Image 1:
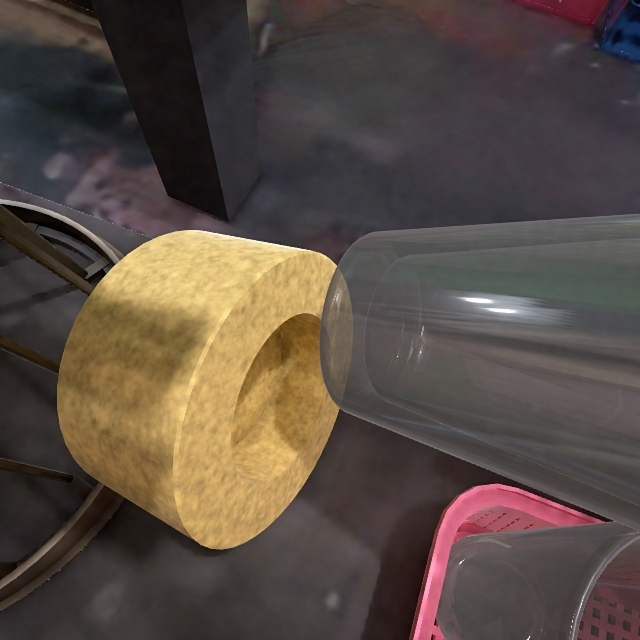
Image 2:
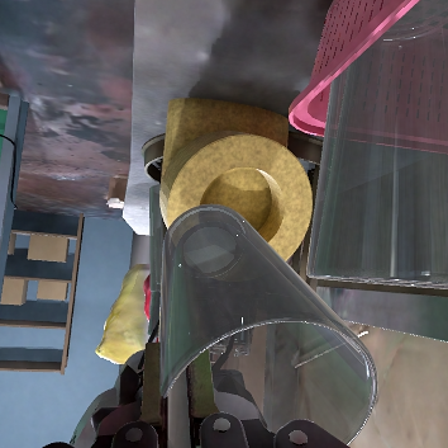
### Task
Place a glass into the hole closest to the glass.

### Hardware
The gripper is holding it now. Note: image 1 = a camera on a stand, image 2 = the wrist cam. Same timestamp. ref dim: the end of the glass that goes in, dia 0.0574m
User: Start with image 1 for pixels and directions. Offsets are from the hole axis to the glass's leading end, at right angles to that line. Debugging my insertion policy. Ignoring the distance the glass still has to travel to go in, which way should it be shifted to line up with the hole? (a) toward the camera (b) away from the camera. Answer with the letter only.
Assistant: b
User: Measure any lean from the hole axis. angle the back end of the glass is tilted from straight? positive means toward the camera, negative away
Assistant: +7°
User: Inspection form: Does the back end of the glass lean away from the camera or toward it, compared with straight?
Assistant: The back end leans 7° toward the camera.
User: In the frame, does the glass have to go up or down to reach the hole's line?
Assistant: It has to go down in the frame.
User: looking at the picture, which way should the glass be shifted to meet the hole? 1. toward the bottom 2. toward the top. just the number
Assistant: 1
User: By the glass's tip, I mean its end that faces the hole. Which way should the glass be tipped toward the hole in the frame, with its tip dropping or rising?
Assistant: rising
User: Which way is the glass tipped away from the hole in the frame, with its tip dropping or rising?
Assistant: dropping
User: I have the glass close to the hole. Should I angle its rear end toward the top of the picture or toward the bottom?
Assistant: Bottom
